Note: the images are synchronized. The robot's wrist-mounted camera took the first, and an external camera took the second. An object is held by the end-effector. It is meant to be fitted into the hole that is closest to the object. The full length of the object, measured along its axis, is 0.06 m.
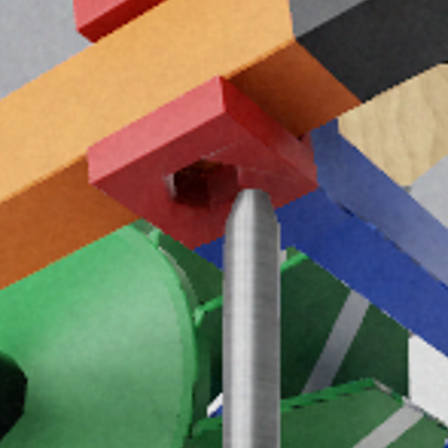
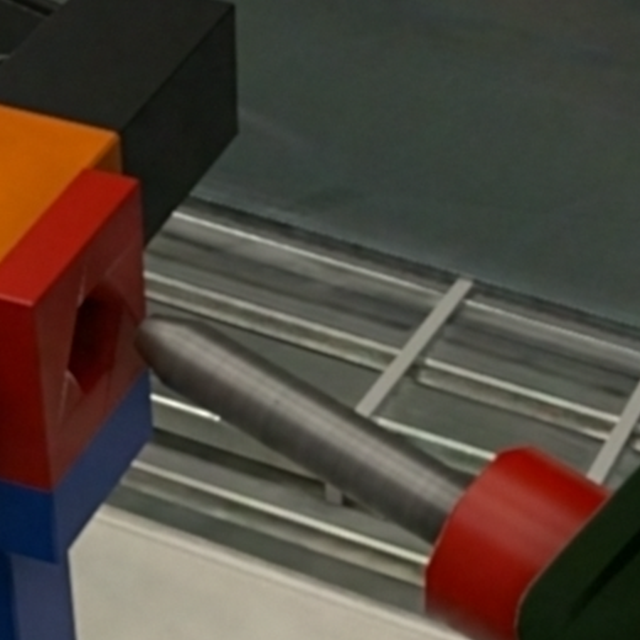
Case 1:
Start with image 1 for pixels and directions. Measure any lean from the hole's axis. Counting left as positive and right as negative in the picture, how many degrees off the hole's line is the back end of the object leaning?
8°

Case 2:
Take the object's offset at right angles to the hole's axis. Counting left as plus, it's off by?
-4.9 mm

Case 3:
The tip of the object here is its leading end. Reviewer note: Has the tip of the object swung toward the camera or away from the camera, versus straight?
The tip has swung 14° toward the camera.
